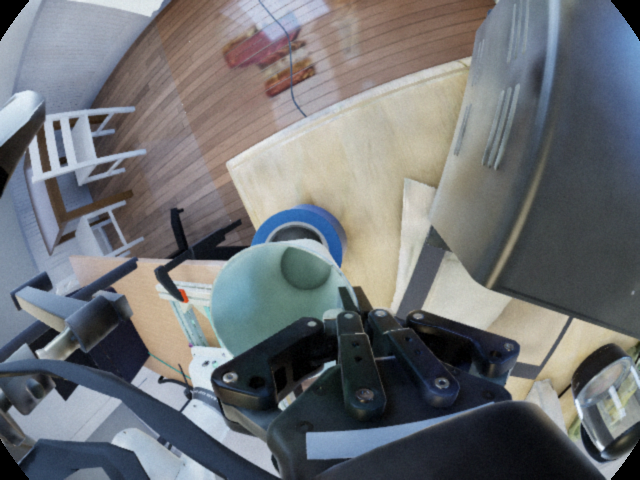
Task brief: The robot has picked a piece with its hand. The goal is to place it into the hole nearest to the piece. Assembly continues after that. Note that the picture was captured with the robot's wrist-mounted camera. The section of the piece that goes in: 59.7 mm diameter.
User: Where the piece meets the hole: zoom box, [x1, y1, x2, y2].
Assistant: [210, 170, 370, 330]
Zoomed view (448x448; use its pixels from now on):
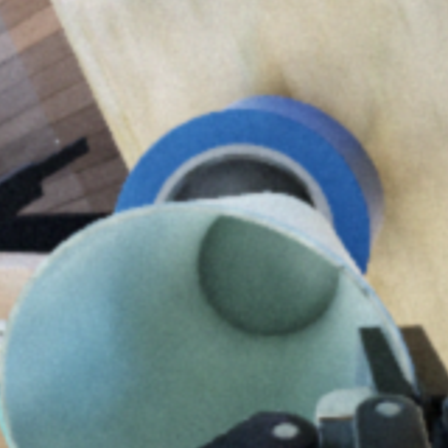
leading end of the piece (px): [268, 266]
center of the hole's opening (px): [240, 237]
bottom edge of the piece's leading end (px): [271, 337]
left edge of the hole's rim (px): [156, 236]
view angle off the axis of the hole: 3°
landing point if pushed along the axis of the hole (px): [268, 266]
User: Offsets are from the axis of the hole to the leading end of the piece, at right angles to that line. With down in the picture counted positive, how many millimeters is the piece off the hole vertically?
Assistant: 11 mm
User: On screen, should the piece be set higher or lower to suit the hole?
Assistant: higher
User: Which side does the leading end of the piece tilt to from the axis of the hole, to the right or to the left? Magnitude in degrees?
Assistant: 7° right
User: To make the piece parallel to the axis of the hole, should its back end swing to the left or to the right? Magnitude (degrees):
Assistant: 7° right
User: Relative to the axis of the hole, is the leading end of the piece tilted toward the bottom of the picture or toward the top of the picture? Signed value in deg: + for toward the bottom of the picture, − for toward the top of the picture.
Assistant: -14
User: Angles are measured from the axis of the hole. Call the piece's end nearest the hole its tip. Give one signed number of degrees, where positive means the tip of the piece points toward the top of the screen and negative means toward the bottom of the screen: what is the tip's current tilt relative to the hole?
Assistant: 14
